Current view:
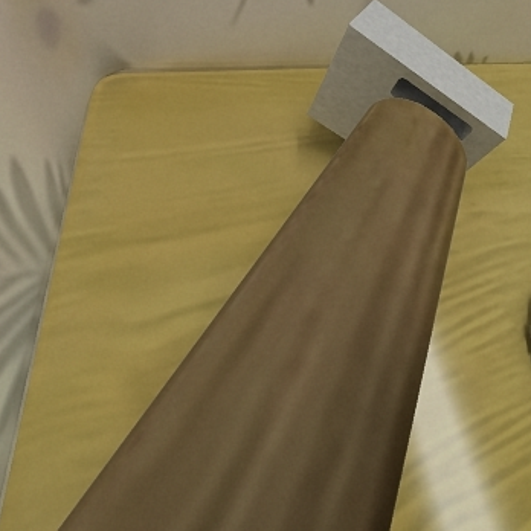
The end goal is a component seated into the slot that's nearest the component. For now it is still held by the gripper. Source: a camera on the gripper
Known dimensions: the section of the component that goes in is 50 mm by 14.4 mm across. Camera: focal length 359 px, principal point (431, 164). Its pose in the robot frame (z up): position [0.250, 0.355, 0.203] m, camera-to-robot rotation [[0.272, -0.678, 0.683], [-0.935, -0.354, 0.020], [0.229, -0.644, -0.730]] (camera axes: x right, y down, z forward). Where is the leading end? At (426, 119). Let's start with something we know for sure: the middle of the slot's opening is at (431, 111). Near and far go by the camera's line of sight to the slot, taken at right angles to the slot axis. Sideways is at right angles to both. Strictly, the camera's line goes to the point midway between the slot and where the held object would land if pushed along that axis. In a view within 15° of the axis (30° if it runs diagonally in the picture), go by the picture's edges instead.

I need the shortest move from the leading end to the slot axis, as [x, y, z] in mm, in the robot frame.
[0.0, 1.0, -15.0]
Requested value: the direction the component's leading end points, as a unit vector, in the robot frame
[0.99, 0.03, -0.15]
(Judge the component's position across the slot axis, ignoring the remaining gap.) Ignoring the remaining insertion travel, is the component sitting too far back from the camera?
No.
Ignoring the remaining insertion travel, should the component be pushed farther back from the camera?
Yes.
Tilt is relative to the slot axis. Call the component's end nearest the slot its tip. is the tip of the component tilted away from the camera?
yes
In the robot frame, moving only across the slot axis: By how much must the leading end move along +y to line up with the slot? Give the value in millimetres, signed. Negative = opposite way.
1.0
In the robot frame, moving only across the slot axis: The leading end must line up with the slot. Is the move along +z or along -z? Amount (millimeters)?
-z, 15.0 mm
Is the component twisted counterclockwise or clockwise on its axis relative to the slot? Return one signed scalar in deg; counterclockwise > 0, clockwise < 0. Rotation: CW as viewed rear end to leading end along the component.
2
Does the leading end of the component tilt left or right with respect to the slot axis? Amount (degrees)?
left, 1°
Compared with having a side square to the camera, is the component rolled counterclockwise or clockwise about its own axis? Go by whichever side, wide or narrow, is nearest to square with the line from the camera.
clockwise
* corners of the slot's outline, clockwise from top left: (401, 75), (474, 128), (459, 142), (388, 93)
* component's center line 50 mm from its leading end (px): (397, 183)
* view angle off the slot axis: 39°
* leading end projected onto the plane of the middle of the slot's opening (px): (439, 90)
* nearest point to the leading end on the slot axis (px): (418, 140)
